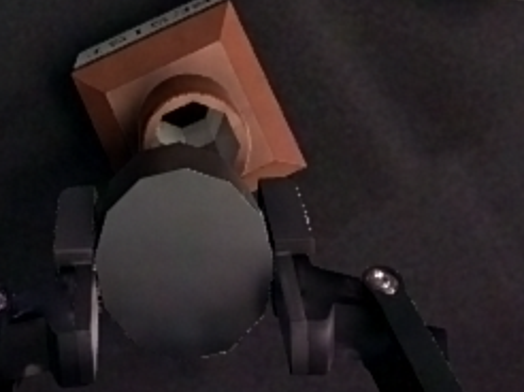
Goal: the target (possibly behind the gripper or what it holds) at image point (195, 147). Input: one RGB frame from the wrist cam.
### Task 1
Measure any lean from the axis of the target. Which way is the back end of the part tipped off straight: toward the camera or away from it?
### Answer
The back end is tipped toward the camera.
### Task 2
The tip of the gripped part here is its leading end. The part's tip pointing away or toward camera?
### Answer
away
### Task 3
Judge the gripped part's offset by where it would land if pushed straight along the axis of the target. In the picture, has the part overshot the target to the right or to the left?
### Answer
It has overshot to the left.
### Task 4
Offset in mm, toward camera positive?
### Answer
-14 mm
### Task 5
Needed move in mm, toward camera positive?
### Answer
14 mm
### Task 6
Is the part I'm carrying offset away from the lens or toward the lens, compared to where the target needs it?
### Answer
It's offset away from the lens.
